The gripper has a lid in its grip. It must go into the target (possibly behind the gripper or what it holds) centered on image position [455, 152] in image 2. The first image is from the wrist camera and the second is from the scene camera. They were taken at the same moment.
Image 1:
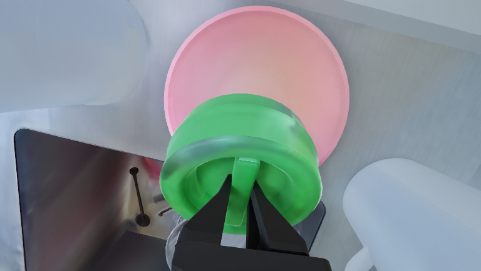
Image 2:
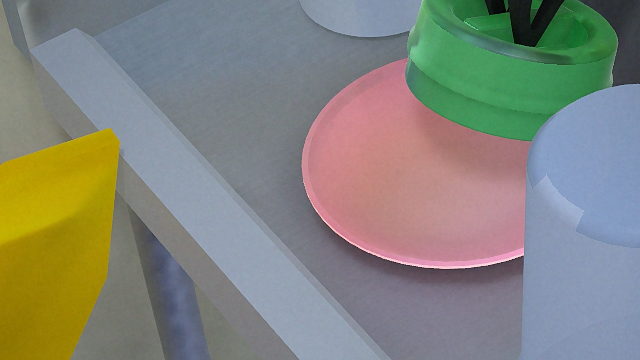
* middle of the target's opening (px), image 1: (254, 110)

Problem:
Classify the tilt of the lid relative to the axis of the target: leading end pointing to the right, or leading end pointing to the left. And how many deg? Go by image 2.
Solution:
left, 16°

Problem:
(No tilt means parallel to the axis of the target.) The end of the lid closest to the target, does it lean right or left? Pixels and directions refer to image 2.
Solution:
It leans left.
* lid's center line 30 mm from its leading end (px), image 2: (512, 52)
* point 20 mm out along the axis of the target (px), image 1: (254, 113)
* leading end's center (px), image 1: (242, 150)
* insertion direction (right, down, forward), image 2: [0.10, 0.71, 0.70]
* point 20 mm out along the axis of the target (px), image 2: (453, 129)

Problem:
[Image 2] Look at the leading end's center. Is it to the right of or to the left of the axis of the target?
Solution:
right

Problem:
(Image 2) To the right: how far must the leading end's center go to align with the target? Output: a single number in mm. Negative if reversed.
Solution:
-31.2
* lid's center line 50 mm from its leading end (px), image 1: (239, 194)
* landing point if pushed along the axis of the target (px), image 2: (502, 129)
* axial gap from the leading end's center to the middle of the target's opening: 30.1 mm

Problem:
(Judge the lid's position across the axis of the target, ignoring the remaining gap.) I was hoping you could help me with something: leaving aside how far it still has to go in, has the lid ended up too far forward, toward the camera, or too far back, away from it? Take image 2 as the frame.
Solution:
back

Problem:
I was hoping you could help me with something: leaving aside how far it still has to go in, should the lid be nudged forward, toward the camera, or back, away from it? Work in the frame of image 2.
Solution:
forward

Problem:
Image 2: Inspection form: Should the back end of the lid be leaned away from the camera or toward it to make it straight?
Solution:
The back end should be leaned 17° toward the camera.
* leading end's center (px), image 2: (501, 94)
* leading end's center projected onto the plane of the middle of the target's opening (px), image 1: (243, 140)
